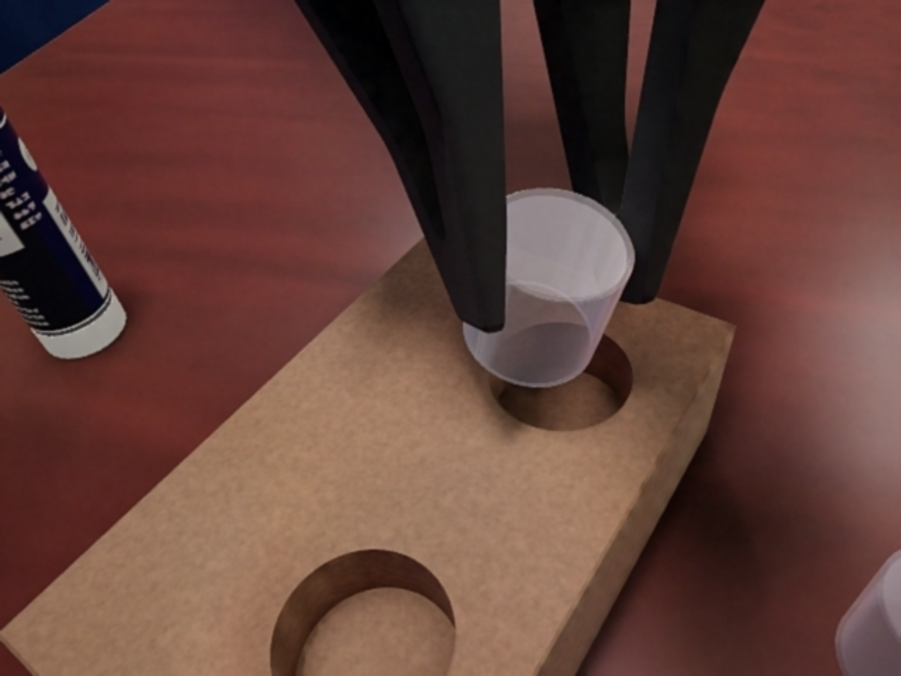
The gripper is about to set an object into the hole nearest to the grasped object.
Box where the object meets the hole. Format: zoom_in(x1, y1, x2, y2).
zoom_in(370, 150, 690, 470)
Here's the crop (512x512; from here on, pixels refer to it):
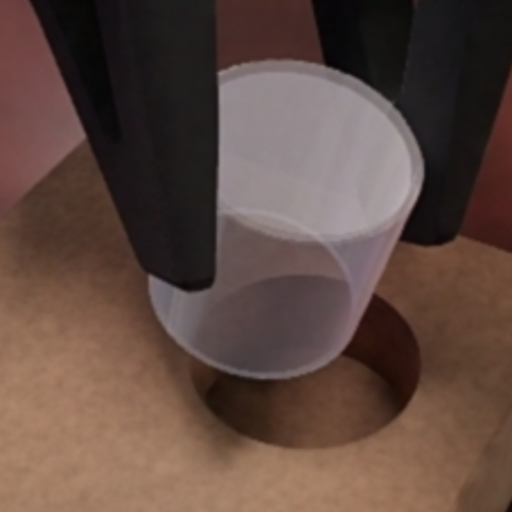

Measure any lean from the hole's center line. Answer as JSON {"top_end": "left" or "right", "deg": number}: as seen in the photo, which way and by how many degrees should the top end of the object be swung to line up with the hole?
{"top_end": "left", "deg": 11.6}

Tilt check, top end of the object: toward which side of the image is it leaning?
Right

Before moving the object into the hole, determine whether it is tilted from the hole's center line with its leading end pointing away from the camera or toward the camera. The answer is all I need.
away

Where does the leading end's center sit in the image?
x=254, y=288

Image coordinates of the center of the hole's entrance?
x=303, y=355

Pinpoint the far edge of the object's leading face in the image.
x=258, y=208

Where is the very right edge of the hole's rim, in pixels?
x=420, y=356

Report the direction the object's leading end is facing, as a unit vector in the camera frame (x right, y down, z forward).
[-0.09, 0.58, 0.81]

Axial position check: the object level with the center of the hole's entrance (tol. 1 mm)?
no

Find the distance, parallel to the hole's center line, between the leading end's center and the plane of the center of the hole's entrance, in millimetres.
12.0 mm

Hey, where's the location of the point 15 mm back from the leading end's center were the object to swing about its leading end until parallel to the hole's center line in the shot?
x=252, y=192

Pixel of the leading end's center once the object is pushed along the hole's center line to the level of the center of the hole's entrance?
x=256, y=355

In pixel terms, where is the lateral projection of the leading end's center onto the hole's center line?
x=304, y=289
